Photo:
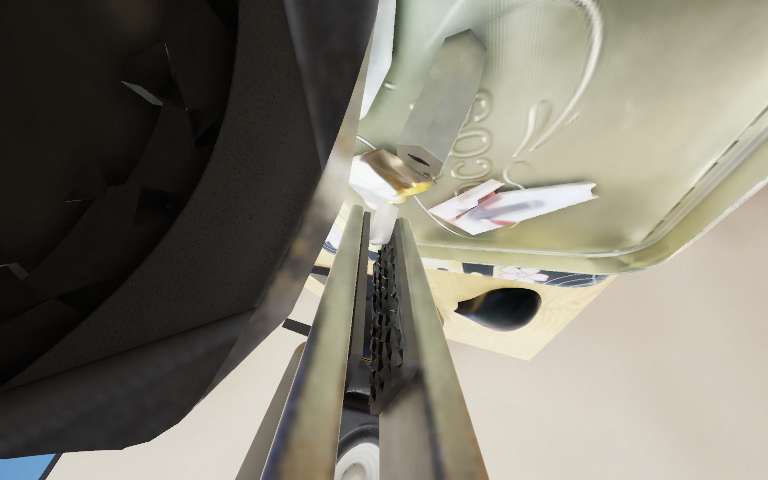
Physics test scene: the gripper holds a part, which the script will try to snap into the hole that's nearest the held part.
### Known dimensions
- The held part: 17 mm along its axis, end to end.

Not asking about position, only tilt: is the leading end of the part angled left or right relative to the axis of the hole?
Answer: Left
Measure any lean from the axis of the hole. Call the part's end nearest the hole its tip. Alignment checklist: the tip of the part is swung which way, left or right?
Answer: left
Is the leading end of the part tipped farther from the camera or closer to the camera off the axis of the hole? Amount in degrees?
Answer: 28.8 degrees farther
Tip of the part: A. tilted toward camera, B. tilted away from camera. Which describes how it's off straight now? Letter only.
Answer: B
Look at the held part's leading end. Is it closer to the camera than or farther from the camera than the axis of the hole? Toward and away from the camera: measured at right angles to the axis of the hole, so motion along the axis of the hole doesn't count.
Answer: Farther
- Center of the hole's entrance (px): (418,160)
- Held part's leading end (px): (389,203)
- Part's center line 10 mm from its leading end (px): (382,227)
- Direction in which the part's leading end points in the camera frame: [0.25, -0.82, 0.51]
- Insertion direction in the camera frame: [0.43, -0.90, 0.04]
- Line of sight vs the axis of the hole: 66.5 degrees
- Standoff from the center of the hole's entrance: 16.5 mm
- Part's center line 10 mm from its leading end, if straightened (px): (376,230)
